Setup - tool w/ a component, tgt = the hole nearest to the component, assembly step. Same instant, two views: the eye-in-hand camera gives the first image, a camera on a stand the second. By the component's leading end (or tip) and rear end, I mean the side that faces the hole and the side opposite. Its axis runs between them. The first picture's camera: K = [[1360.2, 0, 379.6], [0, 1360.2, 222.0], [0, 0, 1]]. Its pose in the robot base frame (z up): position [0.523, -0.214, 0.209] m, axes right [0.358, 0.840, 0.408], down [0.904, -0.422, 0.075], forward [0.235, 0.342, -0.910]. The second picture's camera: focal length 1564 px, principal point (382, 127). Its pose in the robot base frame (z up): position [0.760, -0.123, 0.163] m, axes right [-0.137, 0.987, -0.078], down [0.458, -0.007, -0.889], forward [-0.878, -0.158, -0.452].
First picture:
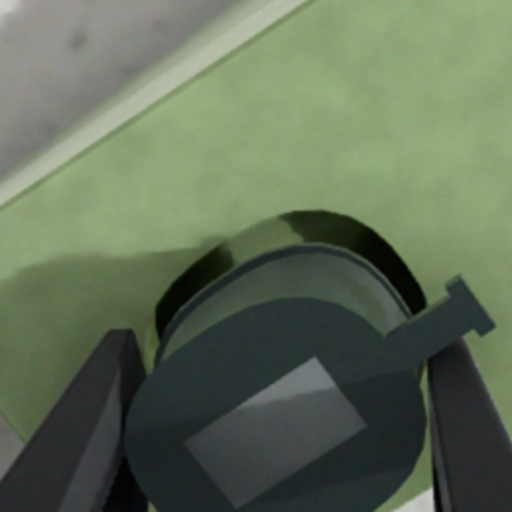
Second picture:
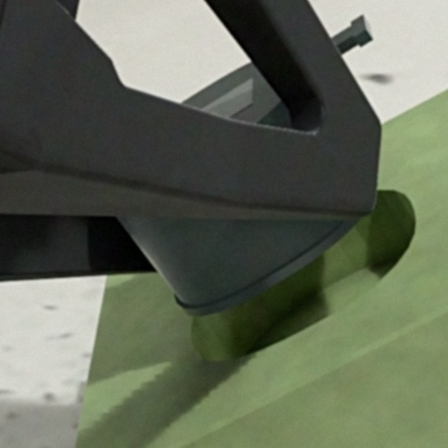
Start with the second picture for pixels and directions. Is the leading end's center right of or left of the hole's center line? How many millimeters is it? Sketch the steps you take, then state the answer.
Leading end at (278, 236), hole at (301, 271)
Gap along the axis ≈ 6.6 mm
Pushed straight in, it lands at (301, 272)
Its miss has a component of 0.4 px left
Scale that way ≈ 7.03 px/mm
Offset = 0.4 / 7.03 = 0.1 mm
So: left, 0.1 mm
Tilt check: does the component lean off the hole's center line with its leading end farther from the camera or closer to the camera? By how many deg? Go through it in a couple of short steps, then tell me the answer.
If it were straight, the component would be seen about 66° from end-on
It's seen about 68° from end-on
Its rear end leans 68 - 66 = 2° farther from the camera, so its leading end points closer to the camera
So: closer, 2°
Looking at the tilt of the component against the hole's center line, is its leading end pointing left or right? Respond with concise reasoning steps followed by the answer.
Leading end at (278, 236)
10 mm back along its center line: (239, 182)
If it were straight, that would be at (242, 181)
The difference has a component of 3.1 px left
At about 7.23 px/mm, that's 3.1 / 7.23 = 0.4 mm
Its rear end leans asin(0.4 / 10) = 2° that way, so its leading end points right
So: right
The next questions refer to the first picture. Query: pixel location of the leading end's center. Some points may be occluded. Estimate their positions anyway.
(288, 364)
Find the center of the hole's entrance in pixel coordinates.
(289, 343)
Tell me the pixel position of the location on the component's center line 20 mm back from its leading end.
(275, 432)
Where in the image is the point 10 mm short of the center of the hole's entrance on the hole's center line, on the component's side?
(287, 373)
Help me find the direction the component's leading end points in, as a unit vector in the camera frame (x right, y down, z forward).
[0.01, -0.28, 0.96]
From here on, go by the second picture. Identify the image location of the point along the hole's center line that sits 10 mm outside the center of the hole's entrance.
(266, 217)
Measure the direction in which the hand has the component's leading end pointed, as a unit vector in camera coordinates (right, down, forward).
[0.52, 0.78, 0.35]
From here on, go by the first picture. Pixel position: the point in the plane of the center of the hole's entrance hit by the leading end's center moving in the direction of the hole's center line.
(289, 344)
